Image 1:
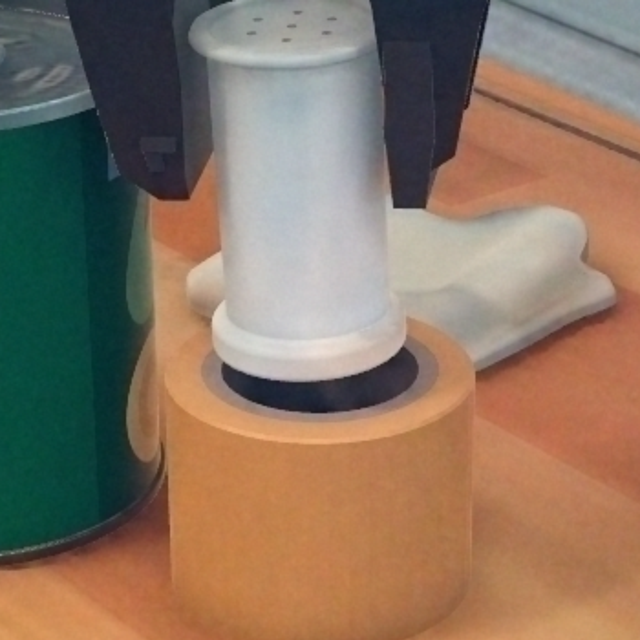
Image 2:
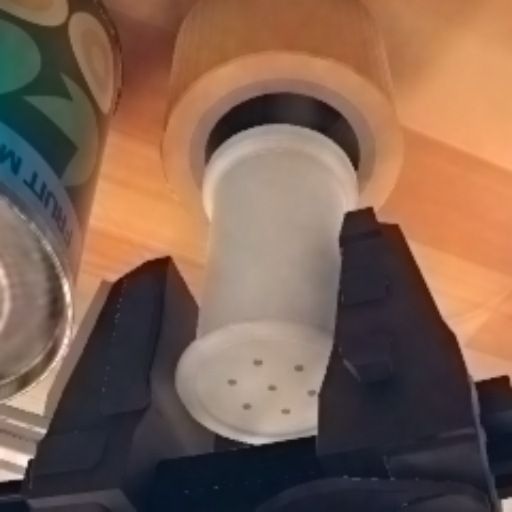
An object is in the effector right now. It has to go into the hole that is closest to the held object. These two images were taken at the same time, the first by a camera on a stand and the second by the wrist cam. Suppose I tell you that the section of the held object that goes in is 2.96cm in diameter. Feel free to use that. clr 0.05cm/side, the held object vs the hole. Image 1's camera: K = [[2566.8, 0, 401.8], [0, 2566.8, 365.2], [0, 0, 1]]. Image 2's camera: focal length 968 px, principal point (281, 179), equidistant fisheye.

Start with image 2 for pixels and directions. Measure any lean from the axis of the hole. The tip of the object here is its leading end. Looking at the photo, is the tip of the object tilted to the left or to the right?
To the right.

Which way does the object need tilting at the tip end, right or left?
Left

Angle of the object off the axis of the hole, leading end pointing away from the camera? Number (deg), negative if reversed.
-1

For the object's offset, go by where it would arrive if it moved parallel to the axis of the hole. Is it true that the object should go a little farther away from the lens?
No

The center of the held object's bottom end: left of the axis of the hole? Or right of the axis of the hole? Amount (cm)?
left, 0.06 cm

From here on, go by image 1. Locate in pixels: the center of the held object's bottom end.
(310, 341)

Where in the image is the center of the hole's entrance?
(320, 368)

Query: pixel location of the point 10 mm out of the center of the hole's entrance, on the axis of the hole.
(319, 309)

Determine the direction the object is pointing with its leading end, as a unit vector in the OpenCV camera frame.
[0.04, 0.90, 0.43]

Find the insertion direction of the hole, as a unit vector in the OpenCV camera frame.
[-0.01, 0.90, 0.44]

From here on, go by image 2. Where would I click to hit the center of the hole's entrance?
(282, 158)

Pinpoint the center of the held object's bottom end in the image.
(280, 184)

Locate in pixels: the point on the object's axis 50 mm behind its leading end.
(272, 386)

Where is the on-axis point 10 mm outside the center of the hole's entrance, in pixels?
(283, 189)

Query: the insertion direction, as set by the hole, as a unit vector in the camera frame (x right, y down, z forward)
[-0.02, -0.61, 0.80]

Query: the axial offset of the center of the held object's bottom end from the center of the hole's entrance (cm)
0.55 cm

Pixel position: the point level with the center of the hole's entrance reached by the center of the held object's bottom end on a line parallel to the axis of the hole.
(279, 167)

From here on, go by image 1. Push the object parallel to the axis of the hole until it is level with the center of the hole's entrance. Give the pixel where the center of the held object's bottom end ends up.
(310, 373)

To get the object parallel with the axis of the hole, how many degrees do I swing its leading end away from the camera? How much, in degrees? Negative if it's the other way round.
0
